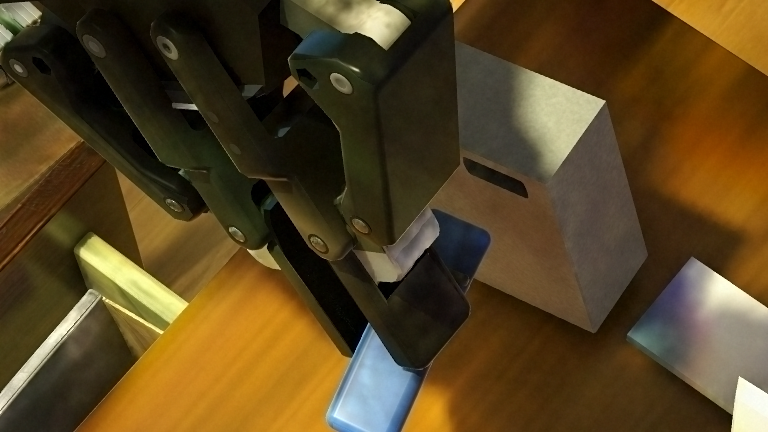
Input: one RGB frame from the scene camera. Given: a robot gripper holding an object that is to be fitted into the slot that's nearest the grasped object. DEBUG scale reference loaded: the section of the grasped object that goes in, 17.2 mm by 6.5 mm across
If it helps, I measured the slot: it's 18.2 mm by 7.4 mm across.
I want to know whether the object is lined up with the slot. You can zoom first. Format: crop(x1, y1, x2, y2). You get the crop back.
crop(240, 2, 670, 432)
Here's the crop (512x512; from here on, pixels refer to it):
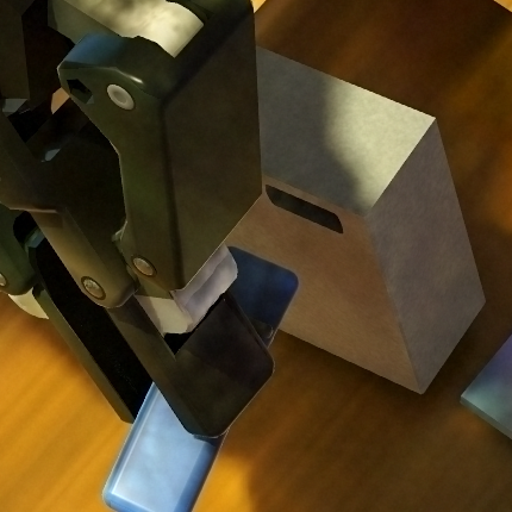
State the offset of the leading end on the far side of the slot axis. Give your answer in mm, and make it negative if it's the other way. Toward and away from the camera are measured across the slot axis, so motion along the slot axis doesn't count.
0.2
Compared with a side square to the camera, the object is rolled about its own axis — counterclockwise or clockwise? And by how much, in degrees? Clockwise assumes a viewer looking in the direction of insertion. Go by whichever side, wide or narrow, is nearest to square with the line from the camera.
counterclockwise, 12°
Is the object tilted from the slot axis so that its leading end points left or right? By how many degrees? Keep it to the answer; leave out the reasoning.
left, 9°
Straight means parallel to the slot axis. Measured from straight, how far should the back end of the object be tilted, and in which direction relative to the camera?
5°, toward the camera
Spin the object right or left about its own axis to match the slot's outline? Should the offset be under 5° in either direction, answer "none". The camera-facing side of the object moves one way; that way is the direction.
left
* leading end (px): [264, 260]
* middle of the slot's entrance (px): [303, 209]
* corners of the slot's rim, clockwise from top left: [262, 182], [338, 214], [345, 236], [270, 203]
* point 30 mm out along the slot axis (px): [220, 324]
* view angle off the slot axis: 67°
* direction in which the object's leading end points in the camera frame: [0.44, -0.86, 0.26]
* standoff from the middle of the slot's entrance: 13.6 mm
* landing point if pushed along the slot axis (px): [301, 208]
